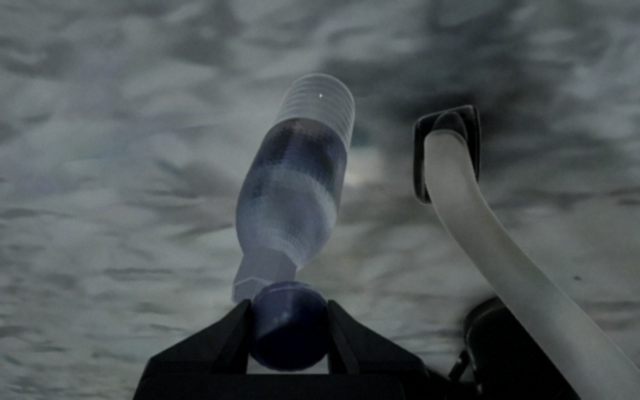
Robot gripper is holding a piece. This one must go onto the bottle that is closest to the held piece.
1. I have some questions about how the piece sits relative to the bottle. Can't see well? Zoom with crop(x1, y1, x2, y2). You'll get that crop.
crop(200, 150, 450, 400)
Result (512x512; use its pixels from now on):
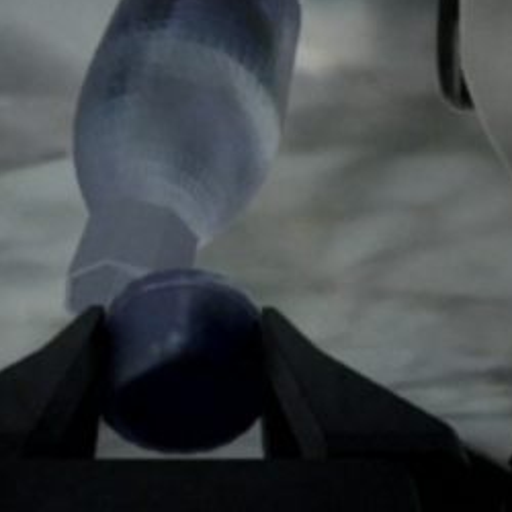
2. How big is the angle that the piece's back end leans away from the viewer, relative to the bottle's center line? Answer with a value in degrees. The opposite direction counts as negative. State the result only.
-3
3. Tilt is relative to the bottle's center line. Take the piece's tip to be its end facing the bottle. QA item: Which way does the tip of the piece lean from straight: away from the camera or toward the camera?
The tip leans 3° away from the camera.
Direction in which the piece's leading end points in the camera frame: [-0.03, -0.58, 0.81]
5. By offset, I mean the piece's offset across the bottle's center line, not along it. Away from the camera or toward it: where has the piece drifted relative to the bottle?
Toward it
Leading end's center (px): x=183, y=318
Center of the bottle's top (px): x=122, y=304
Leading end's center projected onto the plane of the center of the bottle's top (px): x=191, y=284
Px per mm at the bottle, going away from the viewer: 2.8
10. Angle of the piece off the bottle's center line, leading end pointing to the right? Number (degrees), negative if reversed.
-9
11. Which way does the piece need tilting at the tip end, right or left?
Right
